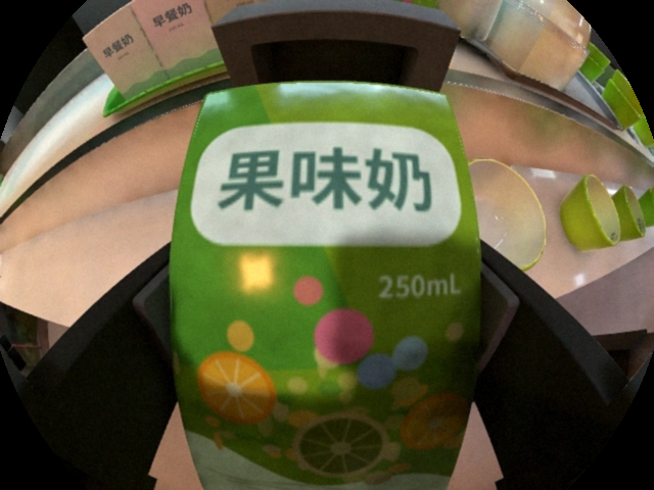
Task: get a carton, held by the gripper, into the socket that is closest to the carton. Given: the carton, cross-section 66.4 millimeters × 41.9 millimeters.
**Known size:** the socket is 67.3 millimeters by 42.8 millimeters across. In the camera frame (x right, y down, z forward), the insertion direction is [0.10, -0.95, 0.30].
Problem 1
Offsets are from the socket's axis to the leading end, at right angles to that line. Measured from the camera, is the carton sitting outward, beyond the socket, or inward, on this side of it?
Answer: Inward
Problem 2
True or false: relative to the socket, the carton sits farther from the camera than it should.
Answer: False
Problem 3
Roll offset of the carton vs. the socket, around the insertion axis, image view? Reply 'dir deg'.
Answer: cw 3
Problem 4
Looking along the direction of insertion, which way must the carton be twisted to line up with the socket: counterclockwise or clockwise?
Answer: counterclockwise
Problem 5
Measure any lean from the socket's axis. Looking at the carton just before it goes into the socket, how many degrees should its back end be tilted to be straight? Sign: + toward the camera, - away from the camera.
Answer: +8°
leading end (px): [326, 125]
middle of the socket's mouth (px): [333, 81]
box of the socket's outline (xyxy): [248, 45, 420, 122]
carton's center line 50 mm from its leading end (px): [325, 290]
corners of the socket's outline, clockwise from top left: [248, 45], [420, 48], [400, 122], [269, 116]
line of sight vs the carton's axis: 52 degrees
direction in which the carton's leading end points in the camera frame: [0.01, -0.99, 0.15]
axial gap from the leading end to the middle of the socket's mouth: 36.5 mm
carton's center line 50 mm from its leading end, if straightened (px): [305, 288]
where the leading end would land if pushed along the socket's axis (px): [334, 70]
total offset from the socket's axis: 6.3 mm
